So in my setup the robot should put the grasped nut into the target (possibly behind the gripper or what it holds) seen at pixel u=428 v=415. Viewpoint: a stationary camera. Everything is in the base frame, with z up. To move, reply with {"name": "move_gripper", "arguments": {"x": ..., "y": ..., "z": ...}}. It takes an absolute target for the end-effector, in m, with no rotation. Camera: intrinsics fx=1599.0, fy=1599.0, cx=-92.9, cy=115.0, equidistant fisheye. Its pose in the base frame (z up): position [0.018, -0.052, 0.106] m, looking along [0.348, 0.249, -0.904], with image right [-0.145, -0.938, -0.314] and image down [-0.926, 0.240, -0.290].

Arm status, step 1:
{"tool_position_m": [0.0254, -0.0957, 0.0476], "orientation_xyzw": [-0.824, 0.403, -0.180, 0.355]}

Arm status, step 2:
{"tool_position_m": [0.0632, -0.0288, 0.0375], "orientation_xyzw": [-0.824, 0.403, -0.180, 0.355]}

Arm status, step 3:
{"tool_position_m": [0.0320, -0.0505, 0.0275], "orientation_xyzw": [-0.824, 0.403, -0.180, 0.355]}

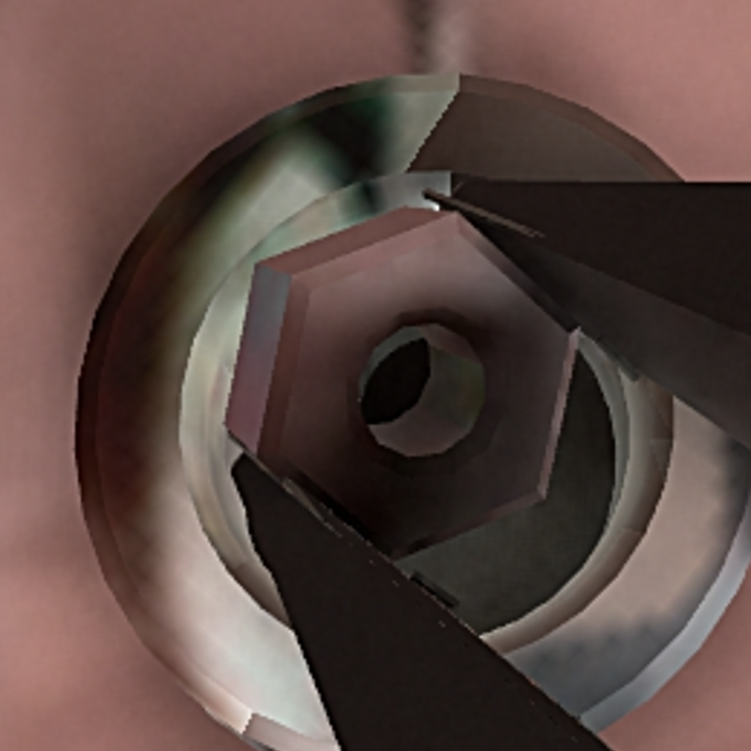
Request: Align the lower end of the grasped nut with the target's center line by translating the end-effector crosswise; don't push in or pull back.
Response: {"name": "move_gripper", "arguments": {"x": 0.0292, "y": -0.0529, "z": 0.0275}}
